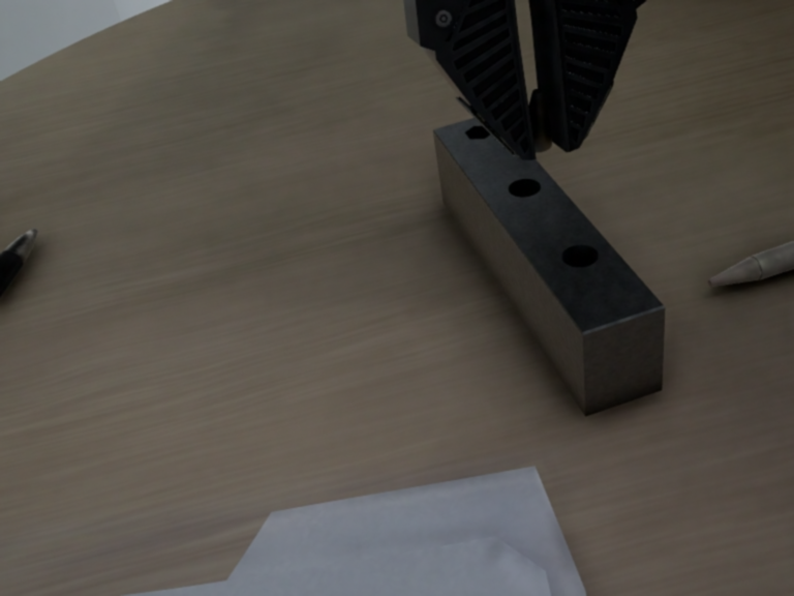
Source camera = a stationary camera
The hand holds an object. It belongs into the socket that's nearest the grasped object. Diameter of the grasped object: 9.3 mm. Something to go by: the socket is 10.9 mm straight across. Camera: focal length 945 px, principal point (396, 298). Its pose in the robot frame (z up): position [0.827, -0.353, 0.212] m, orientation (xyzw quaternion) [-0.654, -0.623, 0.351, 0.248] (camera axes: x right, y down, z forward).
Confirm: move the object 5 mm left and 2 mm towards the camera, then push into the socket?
No. Swing the object's tail end 5° away from the camera, pivoting on its bottom. Then make that move, and push it straight in.

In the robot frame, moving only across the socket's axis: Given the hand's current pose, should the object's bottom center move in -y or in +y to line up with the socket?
-y

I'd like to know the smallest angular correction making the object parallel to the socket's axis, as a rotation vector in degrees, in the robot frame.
[2, -5, 0]

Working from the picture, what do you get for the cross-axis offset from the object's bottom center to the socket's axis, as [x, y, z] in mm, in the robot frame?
[1.4, -5.4, 0.0]
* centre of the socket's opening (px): (524, 187)
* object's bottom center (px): (537, 144)
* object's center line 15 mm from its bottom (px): (536, 104)
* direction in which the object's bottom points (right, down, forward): [0.12, 0.71, 0.69]
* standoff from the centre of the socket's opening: 15 mm
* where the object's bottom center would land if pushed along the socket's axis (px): (540, 183)
